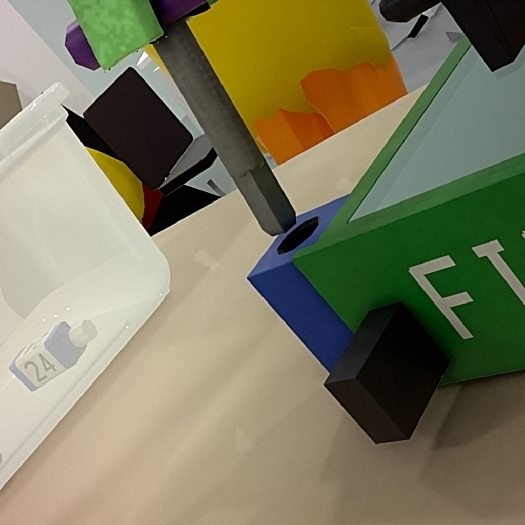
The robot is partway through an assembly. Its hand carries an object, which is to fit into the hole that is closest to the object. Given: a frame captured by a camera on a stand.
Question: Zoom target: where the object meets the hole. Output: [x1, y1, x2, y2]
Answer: [180, 130, 340, 290]
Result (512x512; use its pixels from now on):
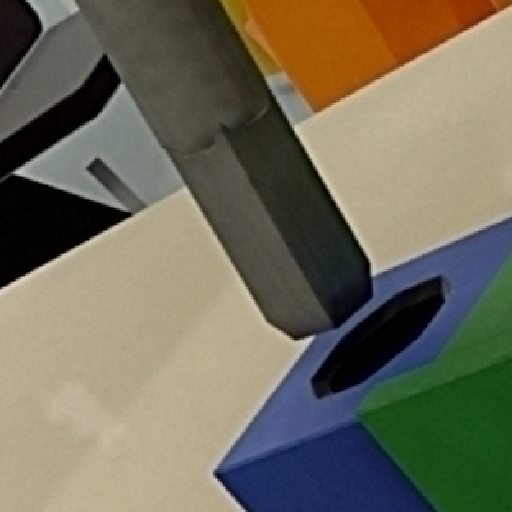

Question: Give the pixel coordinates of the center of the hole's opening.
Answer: (380, 336)

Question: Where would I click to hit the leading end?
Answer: (334, 319)

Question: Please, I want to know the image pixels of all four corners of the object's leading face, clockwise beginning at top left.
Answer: (287, 346), (330, 308), (382, 292), (338, 331)

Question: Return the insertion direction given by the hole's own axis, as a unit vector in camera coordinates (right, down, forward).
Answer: [0.63, 0.73, 0.28]

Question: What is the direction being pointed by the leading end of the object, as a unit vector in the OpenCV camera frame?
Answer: [0.50, 0.84, 0.23]

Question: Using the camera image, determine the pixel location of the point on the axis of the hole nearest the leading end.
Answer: (363, 316)

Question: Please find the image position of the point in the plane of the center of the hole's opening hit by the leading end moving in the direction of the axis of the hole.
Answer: (351, 339)

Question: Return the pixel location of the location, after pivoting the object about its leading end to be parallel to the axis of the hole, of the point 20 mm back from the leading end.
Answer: (195, 154)

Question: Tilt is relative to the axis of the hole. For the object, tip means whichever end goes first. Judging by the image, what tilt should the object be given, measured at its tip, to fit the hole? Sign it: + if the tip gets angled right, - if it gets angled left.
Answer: 10°

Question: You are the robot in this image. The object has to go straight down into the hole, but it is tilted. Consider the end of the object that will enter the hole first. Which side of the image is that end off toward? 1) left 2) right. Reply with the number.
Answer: 1

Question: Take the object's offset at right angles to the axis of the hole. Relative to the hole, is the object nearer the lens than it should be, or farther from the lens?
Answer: Farther

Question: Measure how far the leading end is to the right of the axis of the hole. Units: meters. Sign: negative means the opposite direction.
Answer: -0.002

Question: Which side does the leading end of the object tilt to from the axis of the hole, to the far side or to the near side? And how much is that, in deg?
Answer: near side, 3°

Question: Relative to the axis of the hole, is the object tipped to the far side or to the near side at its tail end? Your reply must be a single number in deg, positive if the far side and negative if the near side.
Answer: +3

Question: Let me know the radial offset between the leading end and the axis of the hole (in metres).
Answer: 0.006 m
